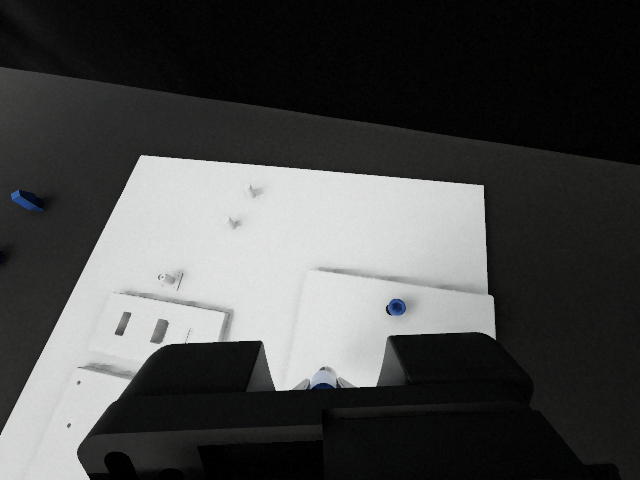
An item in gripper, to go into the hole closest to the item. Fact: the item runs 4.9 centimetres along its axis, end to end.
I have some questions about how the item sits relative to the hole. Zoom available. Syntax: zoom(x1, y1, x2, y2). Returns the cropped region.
zoom(280, 350, 380, 450)
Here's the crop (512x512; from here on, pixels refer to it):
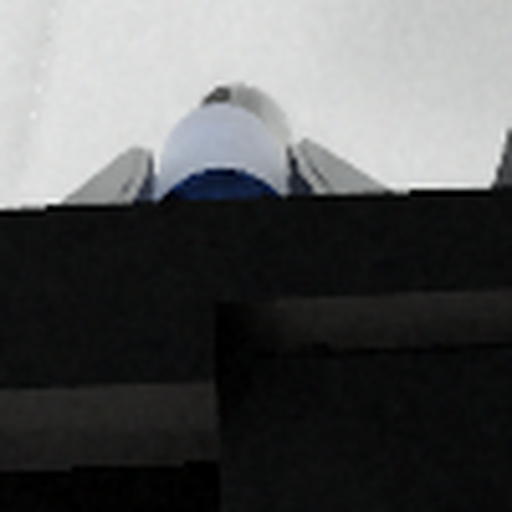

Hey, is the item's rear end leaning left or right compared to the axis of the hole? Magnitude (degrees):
right, 6 degrees

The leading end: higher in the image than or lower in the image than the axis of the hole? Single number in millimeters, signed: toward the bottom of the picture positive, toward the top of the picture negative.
-0.1

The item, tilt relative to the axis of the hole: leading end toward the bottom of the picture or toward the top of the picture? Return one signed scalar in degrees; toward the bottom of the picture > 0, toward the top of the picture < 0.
-2

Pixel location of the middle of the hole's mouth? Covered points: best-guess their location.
[237, 146]

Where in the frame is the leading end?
[222, 171]

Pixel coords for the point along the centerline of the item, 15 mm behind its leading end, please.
[222, 194]

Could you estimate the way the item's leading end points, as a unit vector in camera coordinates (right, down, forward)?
[0.01, 0.33, 0.94]

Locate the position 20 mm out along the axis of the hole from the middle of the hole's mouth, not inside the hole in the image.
[225, 162]

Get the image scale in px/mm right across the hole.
6.8

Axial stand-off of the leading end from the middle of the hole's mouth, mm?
Hard to tell when looking along the axis: about 24 to 48 mm. A look from the side would settle it.

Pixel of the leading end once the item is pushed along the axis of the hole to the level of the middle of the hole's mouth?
[241, 146]

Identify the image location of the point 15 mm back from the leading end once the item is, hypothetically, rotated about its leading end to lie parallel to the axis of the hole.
[210, 187]
